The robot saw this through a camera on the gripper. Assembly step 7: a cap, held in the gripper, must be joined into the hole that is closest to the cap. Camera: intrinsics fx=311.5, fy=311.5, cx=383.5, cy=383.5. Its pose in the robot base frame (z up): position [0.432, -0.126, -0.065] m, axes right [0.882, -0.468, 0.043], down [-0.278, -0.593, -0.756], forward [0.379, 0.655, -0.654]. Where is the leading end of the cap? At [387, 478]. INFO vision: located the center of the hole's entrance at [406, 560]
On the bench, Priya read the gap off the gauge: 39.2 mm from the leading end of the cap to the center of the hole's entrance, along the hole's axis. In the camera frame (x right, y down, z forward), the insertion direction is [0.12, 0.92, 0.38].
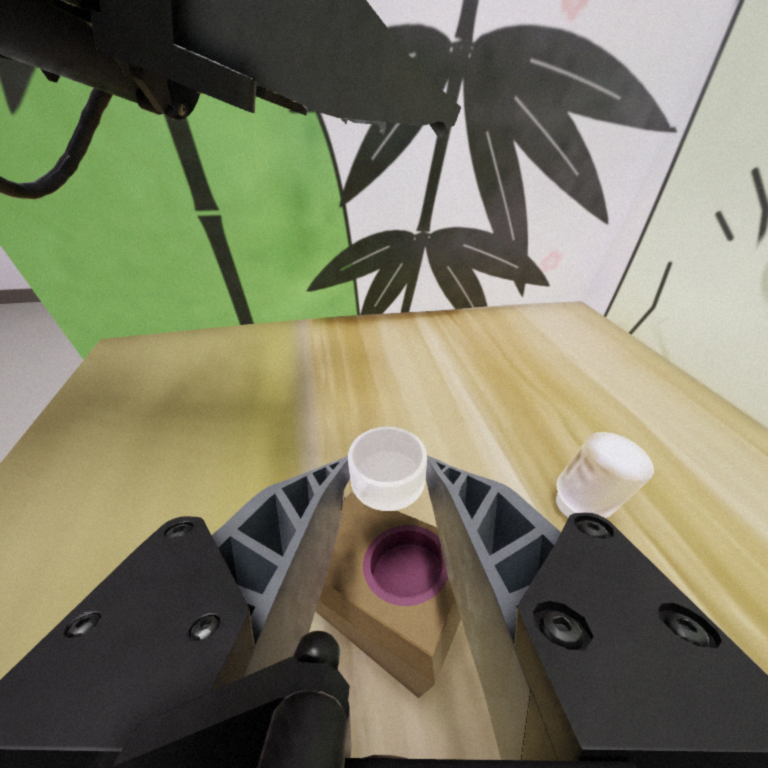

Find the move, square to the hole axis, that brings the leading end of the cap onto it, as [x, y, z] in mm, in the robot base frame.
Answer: [0.8, -4.2, 1.6]

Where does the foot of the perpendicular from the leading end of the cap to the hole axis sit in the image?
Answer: [395, 484]

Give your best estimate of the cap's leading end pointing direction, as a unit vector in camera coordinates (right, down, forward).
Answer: [0.02, 0.81, 0.58]

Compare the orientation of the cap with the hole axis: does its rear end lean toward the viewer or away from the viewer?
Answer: toward

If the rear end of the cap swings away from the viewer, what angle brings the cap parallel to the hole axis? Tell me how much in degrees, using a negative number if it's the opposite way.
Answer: 13

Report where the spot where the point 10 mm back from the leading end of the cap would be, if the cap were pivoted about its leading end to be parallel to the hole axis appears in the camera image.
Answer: [384, 456]

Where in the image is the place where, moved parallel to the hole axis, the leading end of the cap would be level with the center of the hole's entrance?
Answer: [399, 553]

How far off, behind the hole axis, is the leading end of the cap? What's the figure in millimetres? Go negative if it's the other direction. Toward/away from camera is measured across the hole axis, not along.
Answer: 3.8

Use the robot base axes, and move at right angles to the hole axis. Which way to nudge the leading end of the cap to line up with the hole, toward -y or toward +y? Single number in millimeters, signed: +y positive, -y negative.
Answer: -4.2

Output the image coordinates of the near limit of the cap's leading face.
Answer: [391, 512]

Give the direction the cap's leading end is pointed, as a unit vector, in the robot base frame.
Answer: [0.01, -0.11, -0.99]

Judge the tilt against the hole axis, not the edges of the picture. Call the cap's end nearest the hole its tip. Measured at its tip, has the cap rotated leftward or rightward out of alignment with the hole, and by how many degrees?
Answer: Leftward, 5°

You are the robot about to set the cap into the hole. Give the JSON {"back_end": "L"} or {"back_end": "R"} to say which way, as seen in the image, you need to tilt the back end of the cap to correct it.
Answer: {"back_end": "L"}
